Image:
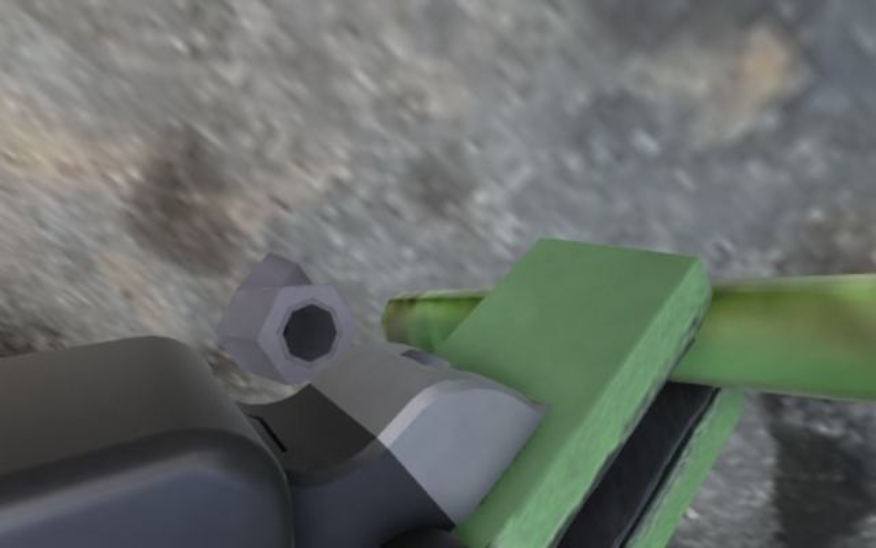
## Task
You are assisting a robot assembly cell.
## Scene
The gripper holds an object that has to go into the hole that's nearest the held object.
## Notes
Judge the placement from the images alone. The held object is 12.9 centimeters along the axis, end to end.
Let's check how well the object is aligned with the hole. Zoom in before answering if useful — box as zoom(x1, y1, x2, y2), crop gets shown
zoom(230, 160, 520, 450)
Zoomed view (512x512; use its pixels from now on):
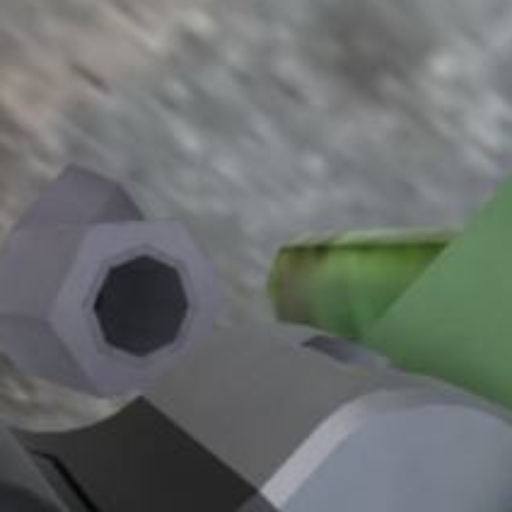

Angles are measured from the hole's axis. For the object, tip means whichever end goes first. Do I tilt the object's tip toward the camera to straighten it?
No.

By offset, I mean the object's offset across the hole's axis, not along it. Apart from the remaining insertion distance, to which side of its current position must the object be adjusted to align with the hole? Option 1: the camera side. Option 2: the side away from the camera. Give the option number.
1
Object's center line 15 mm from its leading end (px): (391, 290)
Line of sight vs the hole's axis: 25.1°

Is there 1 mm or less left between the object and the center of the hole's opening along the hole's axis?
No
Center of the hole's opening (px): (142, 305)
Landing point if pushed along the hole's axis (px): (167, 279)

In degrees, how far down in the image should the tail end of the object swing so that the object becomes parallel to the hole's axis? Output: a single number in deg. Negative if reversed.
+0.7

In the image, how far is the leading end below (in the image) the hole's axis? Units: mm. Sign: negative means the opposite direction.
-4.1

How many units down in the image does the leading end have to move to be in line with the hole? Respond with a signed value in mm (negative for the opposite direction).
+4.1
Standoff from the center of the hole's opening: 35.0 mm
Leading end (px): (301, 286)
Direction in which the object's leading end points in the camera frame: [-0.69, 0.05, 0.72]
